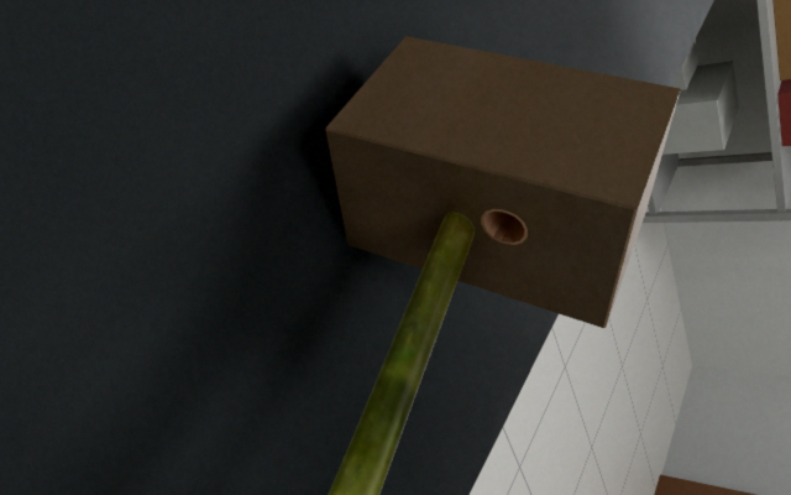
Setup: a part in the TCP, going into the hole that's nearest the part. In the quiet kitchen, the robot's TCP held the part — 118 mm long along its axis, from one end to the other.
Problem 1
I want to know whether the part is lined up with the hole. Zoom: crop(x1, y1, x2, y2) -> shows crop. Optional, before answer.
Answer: crop(360, 170, 590, 400)
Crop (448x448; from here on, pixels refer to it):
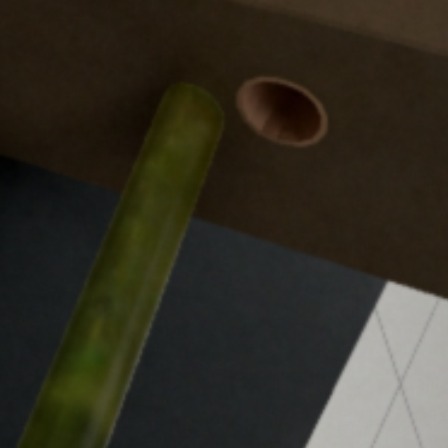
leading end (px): [196, 105]
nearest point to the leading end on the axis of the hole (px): [279, 115]
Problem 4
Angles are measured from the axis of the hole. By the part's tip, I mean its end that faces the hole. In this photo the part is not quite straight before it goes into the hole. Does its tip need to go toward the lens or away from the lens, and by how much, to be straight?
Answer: Toward the lens, 3°
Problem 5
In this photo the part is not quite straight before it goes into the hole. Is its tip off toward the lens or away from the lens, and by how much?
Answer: Away from the lens, 3°
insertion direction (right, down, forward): [0.45, -0.68, 0.58]
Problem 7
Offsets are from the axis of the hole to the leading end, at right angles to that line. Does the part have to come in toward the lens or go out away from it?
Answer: in
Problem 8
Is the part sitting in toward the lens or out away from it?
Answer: out
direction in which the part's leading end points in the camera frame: [0.36, -0.69, 0.63]
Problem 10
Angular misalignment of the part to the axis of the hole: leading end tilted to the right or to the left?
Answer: left
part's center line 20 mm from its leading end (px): [136, 240]
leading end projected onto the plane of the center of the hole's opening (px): [198, 101]
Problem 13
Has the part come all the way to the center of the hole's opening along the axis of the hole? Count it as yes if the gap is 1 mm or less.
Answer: yes
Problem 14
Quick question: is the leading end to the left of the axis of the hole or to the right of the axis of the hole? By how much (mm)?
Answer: 8.3 mm left
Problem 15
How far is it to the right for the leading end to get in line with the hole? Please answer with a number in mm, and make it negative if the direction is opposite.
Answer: +8.3
